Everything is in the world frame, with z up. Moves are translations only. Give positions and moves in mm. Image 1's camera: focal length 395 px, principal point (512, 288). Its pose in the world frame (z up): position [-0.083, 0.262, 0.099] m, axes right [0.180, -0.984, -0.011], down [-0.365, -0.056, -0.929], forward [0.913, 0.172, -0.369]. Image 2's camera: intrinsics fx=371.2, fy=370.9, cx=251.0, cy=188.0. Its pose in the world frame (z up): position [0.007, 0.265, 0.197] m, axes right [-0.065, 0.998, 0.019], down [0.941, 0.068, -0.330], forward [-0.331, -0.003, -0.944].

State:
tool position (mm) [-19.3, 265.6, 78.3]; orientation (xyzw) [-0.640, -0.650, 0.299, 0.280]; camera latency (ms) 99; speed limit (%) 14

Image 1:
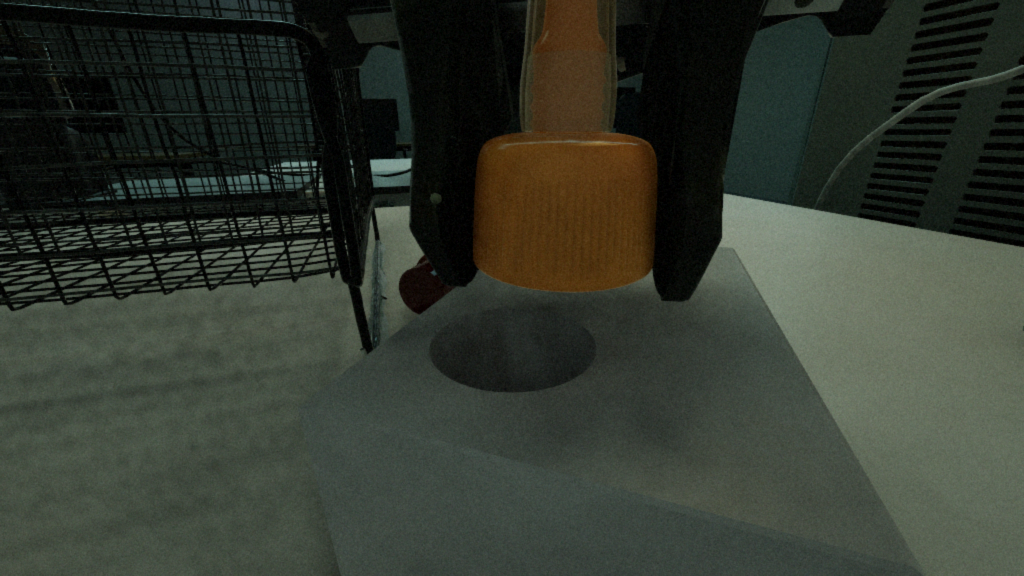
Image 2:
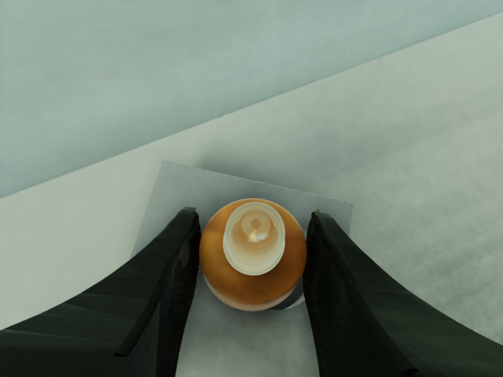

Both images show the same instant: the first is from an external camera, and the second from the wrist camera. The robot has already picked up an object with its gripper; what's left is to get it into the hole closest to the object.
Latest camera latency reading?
99 ms
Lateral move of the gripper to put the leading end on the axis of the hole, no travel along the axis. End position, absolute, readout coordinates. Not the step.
[-21.0, 274.6, 78.3]
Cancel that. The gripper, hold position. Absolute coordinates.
[-19.3, 265.6, 78.3]
